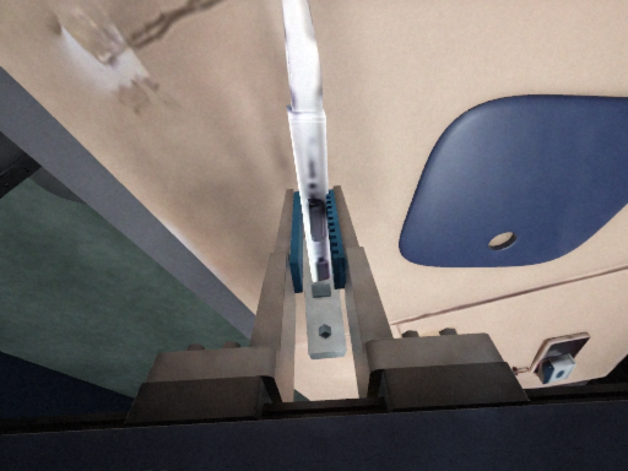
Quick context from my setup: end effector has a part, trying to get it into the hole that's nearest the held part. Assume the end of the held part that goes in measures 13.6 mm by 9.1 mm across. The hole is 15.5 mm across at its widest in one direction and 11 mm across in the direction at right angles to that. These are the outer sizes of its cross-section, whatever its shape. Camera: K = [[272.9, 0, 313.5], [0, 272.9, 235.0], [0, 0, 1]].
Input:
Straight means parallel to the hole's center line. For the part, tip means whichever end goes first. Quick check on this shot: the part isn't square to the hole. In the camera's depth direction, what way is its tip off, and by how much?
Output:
Toward the camera, 7°
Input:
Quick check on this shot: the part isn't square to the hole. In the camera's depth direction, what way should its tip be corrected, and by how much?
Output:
Away from the camera, 7°
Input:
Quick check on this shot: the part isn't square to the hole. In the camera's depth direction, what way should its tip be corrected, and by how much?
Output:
Away from the camera, 7°
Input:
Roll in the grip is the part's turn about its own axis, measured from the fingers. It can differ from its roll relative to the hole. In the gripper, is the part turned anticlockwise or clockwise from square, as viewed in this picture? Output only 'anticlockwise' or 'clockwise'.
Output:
anticlockwise
